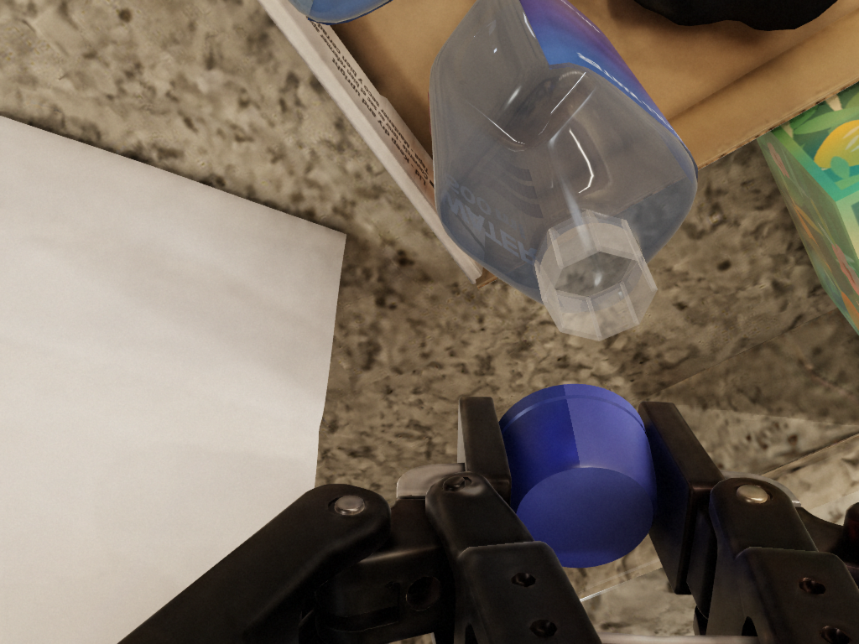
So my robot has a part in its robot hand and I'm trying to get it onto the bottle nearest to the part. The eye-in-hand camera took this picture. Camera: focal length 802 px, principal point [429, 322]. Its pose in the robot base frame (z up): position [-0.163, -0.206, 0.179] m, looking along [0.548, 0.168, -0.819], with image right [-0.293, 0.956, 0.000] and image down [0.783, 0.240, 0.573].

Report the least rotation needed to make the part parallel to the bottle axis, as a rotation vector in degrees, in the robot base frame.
[-2, 4, 0]
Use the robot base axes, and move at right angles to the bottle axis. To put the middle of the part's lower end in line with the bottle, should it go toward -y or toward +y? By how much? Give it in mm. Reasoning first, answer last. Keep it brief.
Move to the right ≈ 14.6 mm, along [-0.57, 0.82, 0.00]
Move away from the viewer ≈ -10.5 mm, along [0.82, 0.57, 0.00]
y: 14.6 × 0.82 + -10.5 × 0.57 = 6.0 mm
=> 6.0 mm +y
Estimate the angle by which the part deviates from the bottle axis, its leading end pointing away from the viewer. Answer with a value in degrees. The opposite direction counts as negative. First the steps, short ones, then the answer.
If it were straight, the part would be seen about 44° from end-on
It's seen about 40° from end-on
Its rear end leans 44 - 40 = 4° toward the viewer, so its leading end points away from the viewer
=> 4
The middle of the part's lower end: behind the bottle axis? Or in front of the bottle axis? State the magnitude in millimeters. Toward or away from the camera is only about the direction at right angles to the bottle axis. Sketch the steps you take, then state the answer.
Leading end at [567, 444], bottle at [599, 295]
Gap along the axis ≈ 33.9 mm
Pushed straight on, it lands at [547, 345]
Its miss has a component of 36.3 px away from the viewer
Scale that way ≈ 3.44 px/mm
Offset = 36.3 / 3.44 = 10.6 mm
=> 10.6 mm behind
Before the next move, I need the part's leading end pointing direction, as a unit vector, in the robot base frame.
[0.07, 0.03, -1.00]
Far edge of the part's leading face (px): [583, 499]
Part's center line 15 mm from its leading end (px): [578, 494]
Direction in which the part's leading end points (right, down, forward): [0.01, -0.51, 0.86]
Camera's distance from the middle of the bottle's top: 18.8 cm
